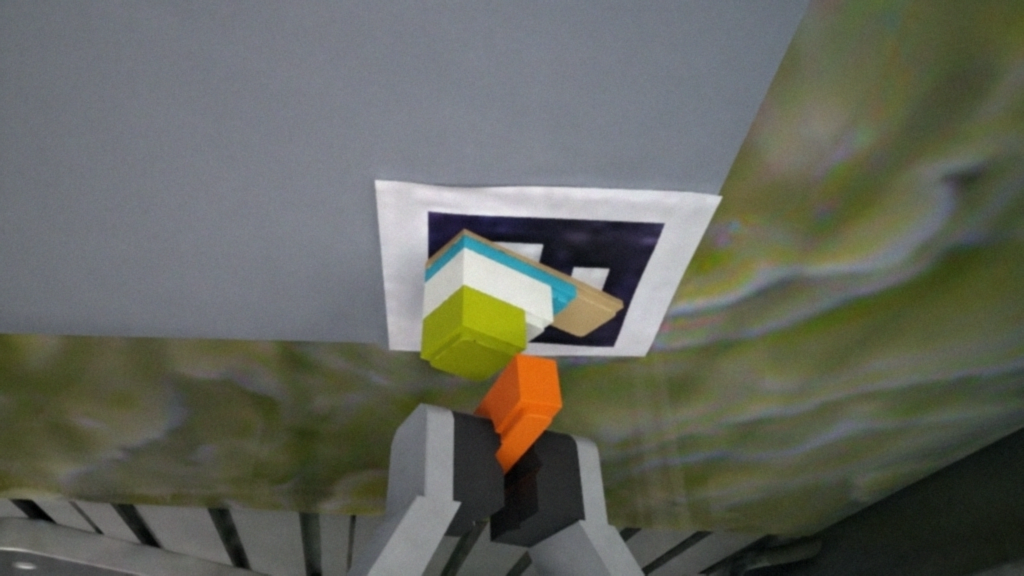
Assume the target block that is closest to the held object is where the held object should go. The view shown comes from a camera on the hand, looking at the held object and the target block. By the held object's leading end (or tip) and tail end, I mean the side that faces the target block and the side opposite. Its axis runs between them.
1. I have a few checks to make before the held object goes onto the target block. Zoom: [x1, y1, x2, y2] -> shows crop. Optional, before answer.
[400, 270, 620, 490]
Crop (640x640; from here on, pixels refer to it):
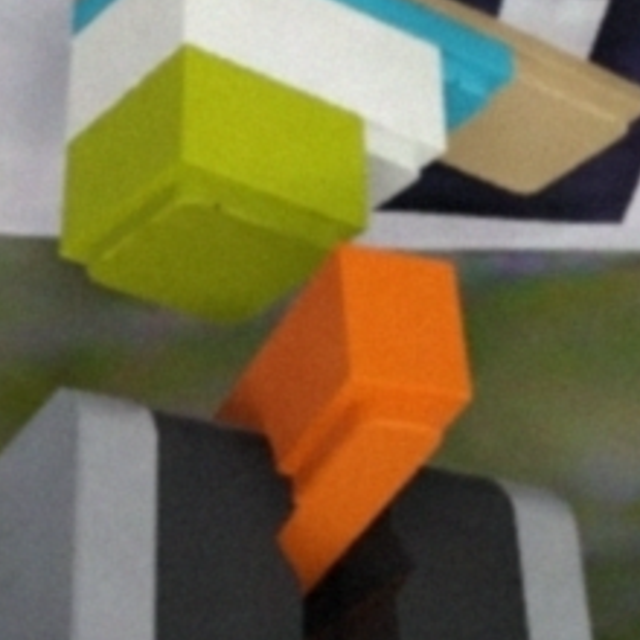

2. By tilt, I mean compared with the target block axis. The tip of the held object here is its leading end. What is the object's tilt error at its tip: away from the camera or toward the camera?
The tip is off by 5° away from the camera.

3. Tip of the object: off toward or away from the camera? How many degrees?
Away, 5°

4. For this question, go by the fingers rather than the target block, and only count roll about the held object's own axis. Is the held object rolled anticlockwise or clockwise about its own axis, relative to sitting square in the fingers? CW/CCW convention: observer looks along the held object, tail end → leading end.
Anticlockwise

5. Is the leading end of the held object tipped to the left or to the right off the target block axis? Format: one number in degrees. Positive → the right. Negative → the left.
-3

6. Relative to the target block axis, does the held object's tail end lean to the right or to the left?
Right

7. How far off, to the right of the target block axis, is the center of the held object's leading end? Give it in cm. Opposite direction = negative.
0.57

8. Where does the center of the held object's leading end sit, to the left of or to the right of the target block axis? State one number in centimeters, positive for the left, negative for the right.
-0.57

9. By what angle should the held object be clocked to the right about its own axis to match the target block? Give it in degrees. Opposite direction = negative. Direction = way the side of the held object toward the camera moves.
14

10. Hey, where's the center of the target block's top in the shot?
(212, 266)

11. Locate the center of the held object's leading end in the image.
(296, 384)

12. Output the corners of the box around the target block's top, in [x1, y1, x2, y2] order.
[74, 193, 351, 332]

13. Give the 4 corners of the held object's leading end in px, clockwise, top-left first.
(338, 239), (454, 262), (261, 503), (159, 489)

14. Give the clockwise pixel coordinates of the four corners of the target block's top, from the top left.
(74, 278), (186, 193), (351, 255), (235, 332)

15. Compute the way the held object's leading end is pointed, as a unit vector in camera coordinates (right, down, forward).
[-0.07, -0.75, 0.65]

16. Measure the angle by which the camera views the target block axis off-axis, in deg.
60

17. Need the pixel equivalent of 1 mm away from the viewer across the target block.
7.1

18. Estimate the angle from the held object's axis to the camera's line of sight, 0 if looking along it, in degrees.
59

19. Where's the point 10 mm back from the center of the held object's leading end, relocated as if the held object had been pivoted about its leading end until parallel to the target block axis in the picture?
(298, 527)
